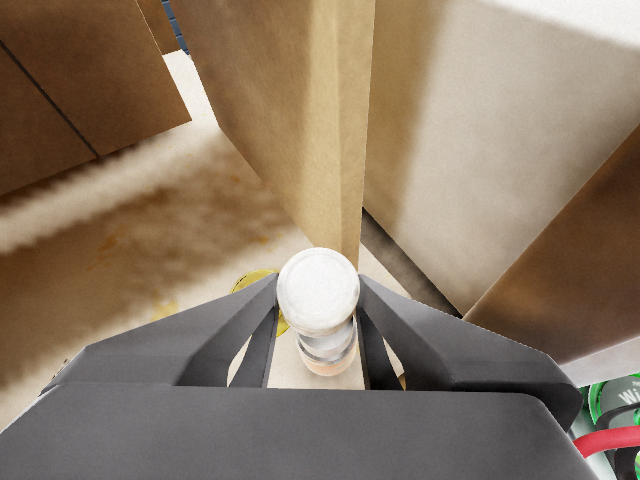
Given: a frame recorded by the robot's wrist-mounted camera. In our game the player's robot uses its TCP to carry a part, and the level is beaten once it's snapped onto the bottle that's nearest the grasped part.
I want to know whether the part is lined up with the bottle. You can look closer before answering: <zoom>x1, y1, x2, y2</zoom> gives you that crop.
<zoom>250, 230, 390, 370</zoom>
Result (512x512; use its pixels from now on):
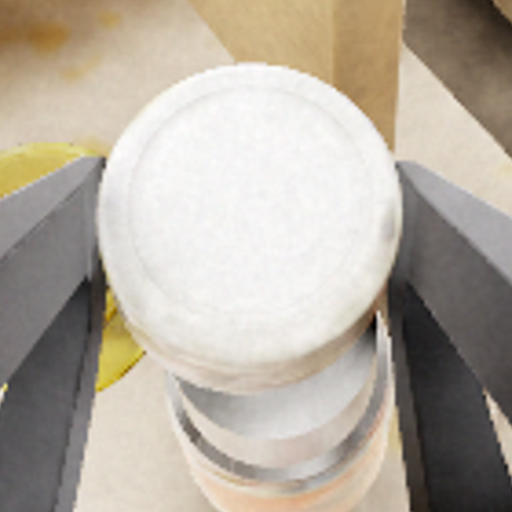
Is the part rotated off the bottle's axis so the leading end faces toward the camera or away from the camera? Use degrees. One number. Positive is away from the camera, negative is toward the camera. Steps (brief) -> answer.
Leading end at (248, 243)
10 mm back along its center line: (249, 212)
If it were straight, that would be at (240, 203)
The difference has a component of 10.3 px toward the camera
At about 8.79 px/mm, that's 10.3 / 8.79 = 1.2 mm
Its tail end leans asin(1.2 / 10) = 7° that way, so its leading end points away from the camera
=> 7
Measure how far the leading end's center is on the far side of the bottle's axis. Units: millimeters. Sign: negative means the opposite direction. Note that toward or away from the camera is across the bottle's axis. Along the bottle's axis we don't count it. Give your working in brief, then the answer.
Leading end at (248, 243), bottle at (271, 325)
Gap along the axis ≈ 7.2 mm
Pushed straight on, it lands at (253, 269)
Its miss has a component of 58.9 px away from the camera
Scale that way ≈ 8.34 px/mm
Offset = 58.9 / 8.34 = 7.1 mm
=> 7.1
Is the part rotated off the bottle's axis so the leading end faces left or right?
left
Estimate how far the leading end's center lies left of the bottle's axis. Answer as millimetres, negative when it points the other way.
0.9
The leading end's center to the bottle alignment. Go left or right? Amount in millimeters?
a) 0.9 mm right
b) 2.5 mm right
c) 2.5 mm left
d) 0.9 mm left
a
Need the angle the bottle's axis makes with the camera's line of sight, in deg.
20
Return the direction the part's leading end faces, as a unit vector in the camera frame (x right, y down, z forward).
[-0.01, 0.49, 0.87]
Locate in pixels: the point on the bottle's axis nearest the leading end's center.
(267, 302)
